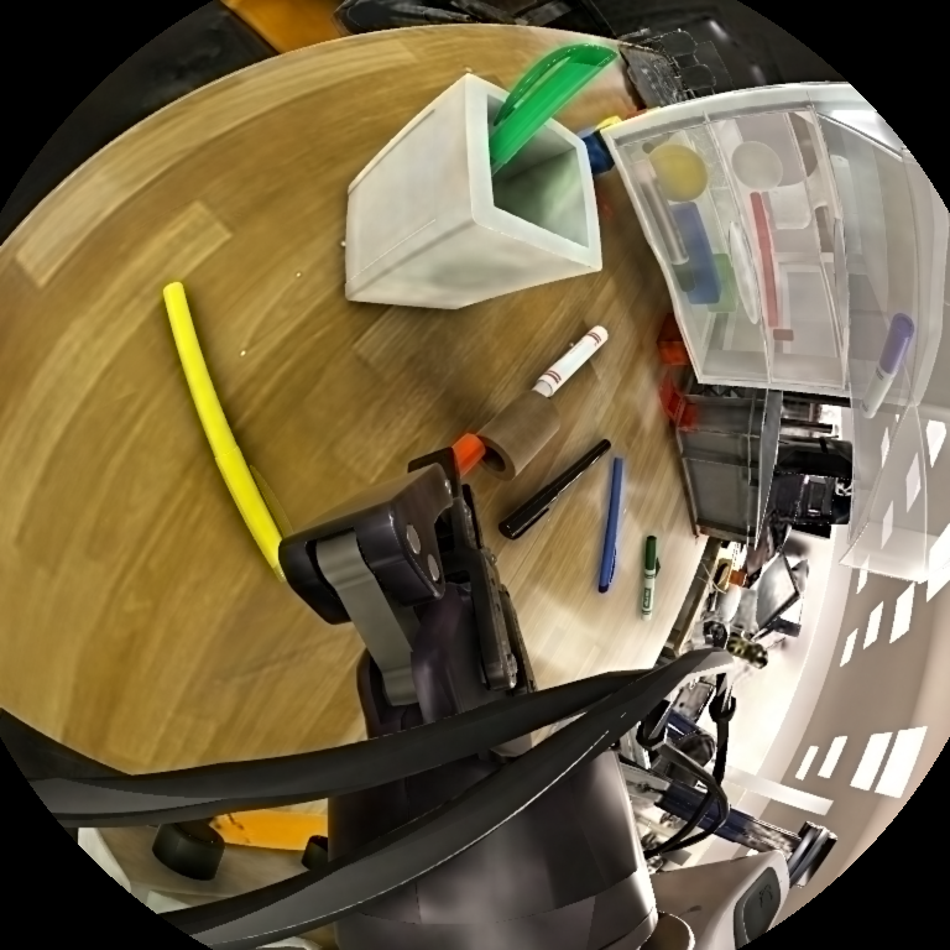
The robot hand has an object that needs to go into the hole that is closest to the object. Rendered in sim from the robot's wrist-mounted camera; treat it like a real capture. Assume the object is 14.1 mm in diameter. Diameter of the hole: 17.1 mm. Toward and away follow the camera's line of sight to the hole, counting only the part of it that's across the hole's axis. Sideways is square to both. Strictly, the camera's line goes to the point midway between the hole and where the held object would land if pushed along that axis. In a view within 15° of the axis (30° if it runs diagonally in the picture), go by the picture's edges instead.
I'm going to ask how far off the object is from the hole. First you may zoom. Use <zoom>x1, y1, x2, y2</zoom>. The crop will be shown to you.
<zoom>410, 370, 540, 500</zoom>
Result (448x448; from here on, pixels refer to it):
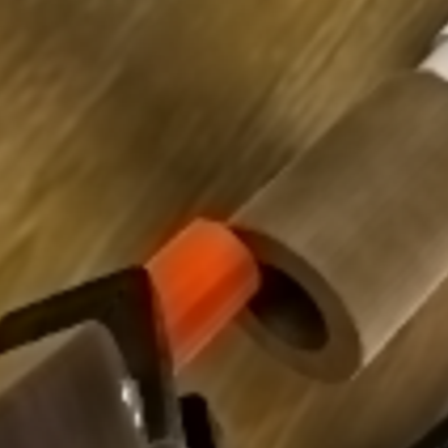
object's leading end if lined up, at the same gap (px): (282, 308)
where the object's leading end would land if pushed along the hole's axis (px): (225, 255)
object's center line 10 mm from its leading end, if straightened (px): (181, 298)
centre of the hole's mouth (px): (282, 307)

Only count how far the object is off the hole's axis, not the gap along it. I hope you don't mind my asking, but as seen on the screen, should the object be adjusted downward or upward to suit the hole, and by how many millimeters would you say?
Downward, 11.4 mm

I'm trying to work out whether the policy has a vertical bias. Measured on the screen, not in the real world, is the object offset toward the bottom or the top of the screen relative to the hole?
Top
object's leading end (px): (225, 256)
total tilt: 0.3 deg
